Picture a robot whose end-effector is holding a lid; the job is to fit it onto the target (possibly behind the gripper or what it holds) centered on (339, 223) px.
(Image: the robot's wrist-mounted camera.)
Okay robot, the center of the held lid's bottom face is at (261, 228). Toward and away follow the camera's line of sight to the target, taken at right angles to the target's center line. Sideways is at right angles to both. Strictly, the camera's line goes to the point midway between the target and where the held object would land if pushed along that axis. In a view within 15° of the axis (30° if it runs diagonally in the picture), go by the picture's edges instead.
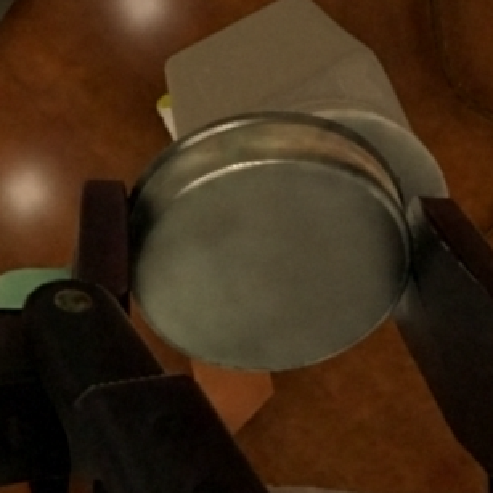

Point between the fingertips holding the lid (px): (254, 234)
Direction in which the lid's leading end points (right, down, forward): [0.02, -0.59, 0.81]
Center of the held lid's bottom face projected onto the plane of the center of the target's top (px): (247, 194)
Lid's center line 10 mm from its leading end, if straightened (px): (270, 251)
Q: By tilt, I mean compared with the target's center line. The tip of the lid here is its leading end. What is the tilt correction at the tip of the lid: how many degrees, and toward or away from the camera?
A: 16° away from the camera
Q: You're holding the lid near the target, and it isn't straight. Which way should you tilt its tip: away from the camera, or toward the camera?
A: away
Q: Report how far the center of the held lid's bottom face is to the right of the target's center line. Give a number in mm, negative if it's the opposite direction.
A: -12
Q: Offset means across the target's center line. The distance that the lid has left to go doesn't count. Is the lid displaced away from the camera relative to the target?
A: No
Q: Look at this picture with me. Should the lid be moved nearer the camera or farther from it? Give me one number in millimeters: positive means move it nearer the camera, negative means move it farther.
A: -13 mm
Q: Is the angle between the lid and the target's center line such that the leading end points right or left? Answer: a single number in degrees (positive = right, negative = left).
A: +8
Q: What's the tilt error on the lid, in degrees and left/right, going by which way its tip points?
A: 8° right
